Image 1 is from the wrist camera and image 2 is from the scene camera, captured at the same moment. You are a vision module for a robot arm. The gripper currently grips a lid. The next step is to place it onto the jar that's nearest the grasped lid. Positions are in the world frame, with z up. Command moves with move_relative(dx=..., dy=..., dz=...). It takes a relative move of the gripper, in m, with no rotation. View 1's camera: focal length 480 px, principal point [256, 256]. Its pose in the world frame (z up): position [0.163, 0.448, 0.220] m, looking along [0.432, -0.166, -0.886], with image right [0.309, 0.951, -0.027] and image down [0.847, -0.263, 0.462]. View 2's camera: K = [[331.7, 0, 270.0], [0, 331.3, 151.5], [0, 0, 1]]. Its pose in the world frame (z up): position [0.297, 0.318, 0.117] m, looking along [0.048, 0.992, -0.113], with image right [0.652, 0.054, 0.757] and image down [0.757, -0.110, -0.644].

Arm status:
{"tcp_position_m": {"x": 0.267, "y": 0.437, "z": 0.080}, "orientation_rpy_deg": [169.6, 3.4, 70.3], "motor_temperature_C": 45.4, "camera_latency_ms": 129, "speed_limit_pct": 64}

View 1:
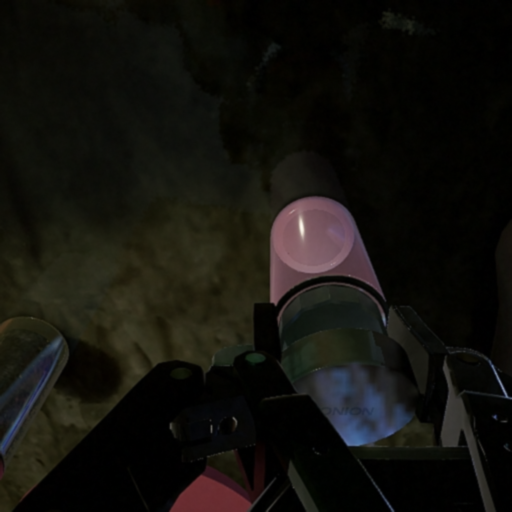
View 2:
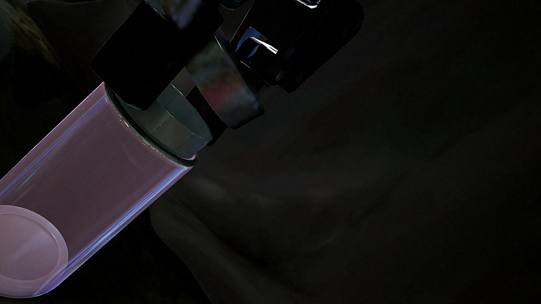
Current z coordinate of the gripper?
0.080 m
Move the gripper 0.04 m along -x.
move_relative(dx=-0.040, dy=0.000, dz=0.000)
